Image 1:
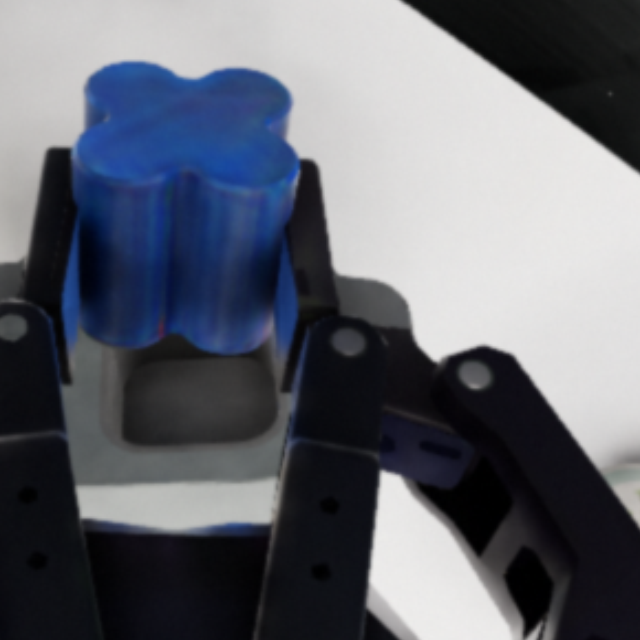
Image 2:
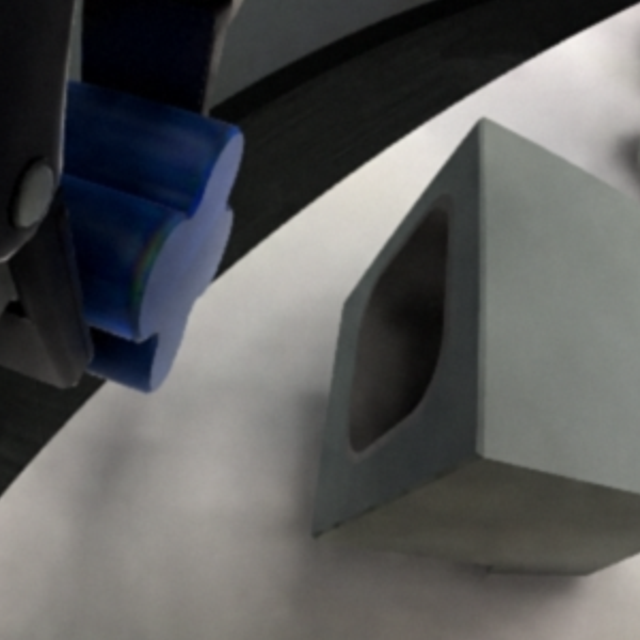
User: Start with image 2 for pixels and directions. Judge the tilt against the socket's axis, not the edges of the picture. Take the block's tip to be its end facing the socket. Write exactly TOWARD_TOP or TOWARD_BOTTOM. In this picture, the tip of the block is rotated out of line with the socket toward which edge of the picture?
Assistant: TOWARD_BOTTOM

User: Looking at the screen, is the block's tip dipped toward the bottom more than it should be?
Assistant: Yes

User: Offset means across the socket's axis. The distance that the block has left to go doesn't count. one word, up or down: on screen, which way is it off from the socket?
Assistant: up

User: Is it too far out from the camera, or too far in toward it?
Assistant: Too far in toward the camera, 1.9 mm.

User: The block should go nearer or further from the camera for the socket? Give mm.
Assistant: Further, 1.9 mm.

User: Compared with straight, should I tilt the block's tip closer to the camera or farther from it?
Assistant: Farther from the camera.

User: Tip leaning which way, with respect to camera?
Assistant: Toward the camera.
